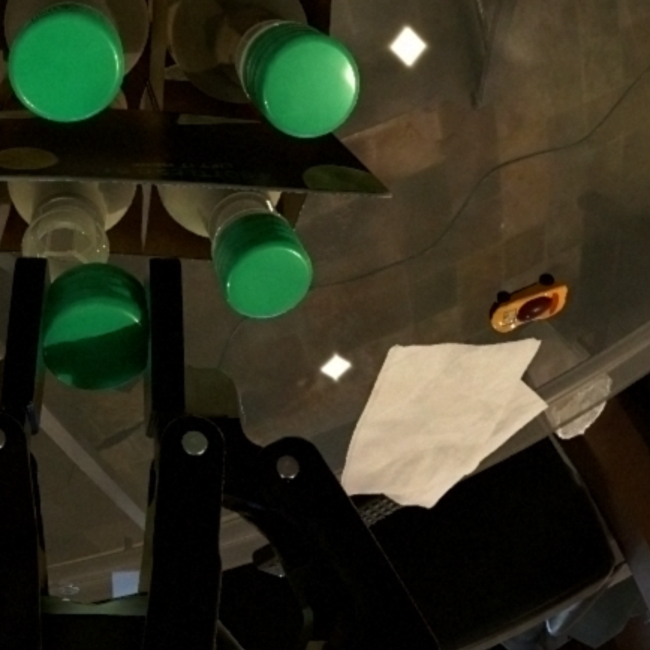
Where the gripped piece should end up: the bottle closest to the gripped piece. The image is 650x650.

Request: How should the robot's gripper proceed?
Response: Tilt the gripped piece's rear end 5° away from the camera, pivoting on its leading end. Shift the gripped piece 0.0088 m left and 0.0022 m away from the camera. Then push it straight on.
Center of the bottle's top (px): (62, 281)
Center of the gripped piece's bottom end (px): (96, 307)
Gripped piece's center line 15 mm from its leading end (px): (96, 343)
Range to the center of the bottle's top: 14.9 cm
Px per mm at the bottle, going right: 3.8
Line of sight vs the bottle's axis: 34°
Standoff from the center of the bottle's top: 0.0136 m
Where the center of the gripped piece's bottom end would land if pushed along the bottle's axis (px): (96, 276)
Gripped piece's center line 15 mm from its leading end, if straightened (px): (96, 347)
